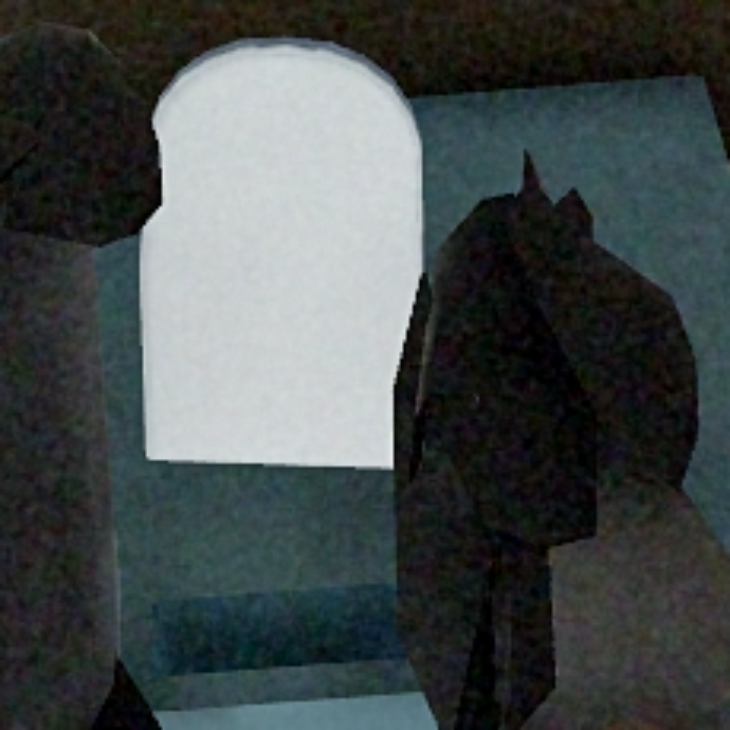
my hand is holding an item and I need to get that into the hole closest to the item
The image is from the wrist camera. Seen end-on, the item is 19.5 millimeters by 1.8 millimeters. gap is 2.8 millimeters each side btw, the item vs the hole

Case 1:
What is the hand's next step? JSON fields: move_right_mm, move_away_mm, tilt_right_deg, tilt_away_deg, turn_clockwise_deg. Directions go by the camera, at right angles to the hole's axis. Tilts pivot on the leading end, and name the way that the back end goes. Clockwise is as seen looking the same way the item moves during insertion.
{"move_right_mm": 0.4, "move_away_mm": 0.3, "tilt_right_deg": -5, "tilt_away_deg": -4, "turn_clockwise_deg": -4}
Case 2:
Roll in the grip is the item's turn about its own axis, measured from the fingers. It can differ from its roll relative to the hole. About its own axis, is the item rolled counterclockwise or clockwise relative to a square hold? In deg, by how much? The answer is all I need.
counterclockwise, 0.5°
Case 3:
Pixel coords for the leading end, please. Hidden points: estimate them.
(277, 457)
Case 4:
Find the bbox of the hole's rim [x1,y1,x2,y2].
[150, 578, 459, 677]
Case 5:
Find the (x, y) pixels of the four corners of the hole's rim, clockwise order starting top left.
(151, 601), (449, 578), (459, 654), (150, 677)
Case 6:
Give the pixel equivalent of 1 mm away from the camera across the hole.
10.2
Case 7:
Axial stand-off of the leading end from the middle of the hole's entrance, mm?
22.7 mm
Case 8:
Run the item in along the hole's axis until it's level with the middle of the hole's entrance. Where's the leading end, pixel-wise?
(298, 630)
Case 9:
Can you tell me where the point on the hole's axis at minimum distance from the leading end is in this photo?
(282, 454)
